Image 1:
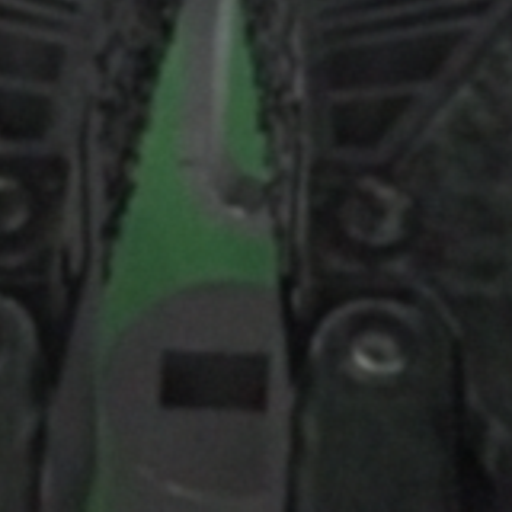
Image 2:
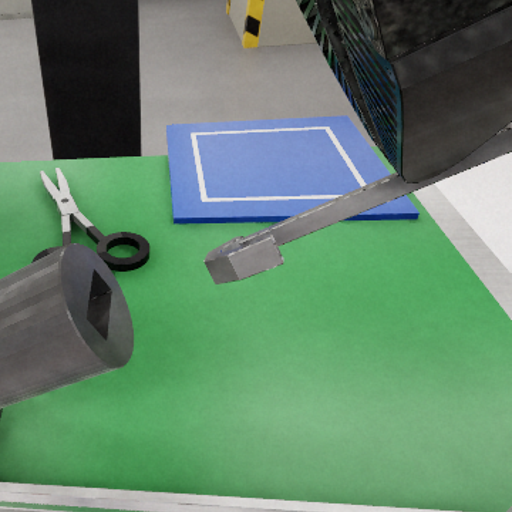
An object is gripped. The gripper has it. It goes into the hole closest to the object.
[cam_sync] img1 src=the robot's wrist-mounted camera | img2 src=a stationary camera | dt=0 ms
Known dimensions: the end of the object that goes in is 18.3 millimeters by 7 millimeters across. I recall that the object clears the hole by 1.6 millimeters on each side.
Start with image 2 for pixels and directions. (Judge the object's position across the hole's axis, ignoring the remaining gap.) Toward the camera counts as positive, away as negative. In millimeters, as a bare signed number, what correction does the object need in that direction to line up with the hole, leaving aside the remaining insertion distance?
2.3
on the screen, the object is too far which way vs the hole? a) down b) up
a
